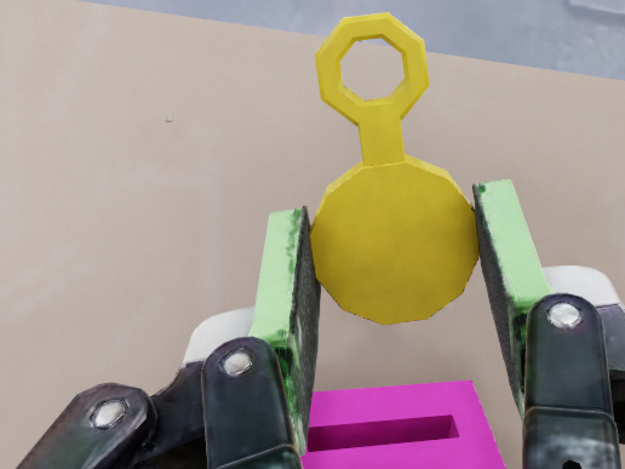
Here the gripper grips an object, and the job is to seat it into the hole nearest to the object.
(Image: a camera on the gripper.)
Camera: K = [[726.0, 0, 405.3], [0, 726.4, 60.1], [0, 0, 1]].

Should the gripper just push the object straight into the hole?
Not yet. Tilt the object's tail end 16 deg right and 11 deg towards the camera, pivoting on its leading end. Turn it 10 deg counterclockwise, as seen from its tail end. Move the object 1 mm towards the camera. Then slide it straight in.

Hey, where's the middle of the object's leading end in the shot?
[404, 316]

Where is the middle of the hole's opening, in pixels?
[383, 432]

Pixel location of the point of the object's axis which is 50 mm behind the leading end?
[376, 97]

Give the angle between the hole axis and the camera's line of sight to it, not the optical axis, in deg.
42 deg

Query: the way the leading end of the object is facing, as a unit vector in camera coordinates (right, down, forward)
[0.12, 0.98, 0.15]

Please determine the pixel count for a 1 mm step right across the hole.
4.2

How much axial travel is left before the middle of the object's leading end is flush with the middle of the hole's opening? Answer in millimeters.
35 mm

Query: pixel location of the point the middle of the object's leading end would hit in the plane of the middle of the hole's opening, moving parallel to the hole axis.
[385, 430]

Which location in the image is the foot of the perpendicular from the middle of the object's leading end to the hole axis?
[402, 317]
